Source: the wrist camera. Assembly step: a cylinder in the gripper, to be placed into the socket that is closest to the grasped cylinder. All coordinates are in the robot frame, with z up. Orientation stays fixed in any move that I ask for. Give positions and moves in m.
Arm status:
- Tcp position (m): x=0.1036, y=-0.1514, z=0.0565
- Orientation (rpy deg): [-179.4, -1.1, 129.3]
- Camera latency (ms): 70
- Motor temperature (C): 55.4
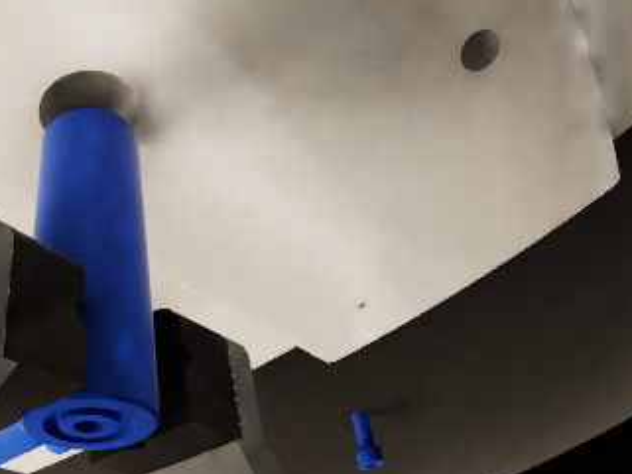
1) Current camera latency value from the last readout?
70 ms
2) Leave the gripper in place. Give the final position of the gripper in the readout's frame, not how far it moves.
x=0.1036, y=-0.1514, z=0.0565
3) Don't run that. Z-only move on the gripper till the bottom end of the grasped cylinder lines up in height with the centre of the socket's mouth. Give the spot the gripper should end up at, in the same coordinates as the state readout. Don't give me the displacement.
x=0.1036, y=-0.1514, z=0.0522
